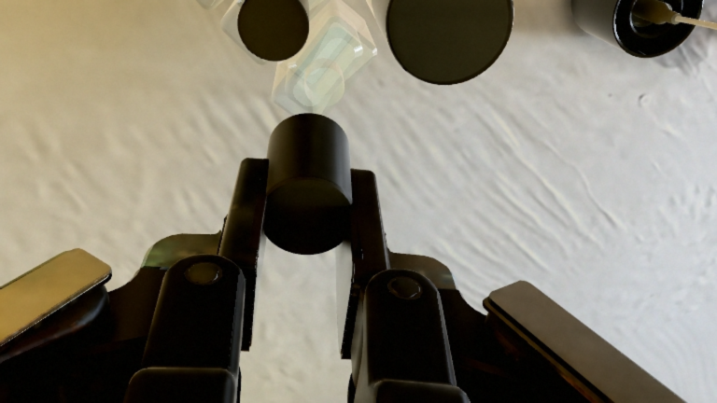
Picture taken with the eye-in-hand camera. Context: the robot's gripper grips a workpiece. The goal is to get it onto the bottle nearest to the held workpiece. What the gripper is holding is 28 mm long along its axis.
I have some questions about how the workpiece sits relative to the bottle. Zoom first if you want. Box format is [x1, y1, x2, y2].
[160, 60, 380, 280]
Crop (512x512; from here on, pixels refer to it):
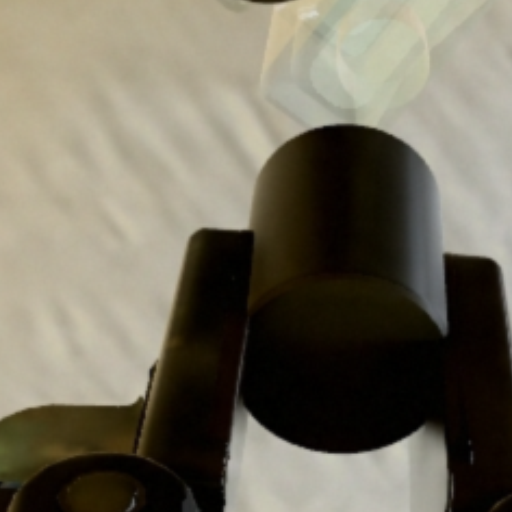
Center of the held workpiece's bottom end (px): (347, 209)
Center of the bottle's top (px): (383, 64)
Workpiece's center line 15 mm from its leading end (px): (344, 290)
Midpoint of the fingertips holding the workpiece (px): (338, 327)
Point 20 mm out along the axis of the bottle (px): (387, 113)
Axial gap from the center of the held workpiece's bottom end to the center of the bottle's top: 49.0 mm
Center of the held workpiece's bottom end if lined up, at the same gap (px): (394, 207)
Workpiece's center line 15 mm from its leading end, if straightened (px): (347, 273)
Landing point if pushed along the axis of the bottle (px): (347, 65)

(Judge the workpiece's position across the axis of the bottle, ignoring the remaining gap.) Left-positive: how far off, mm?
4.8 mm

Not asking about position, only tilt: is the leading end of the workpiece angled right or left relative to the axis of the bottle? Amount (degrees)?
1° right

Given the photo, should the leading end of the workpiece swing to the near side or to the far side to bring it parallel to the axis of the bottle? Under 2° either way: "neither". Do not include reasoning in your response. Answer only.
Far side

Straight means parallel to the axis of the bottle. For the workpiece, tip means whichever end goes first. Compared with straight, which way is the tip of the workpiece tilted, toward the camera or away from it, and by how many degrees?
Toward the camera, 7°
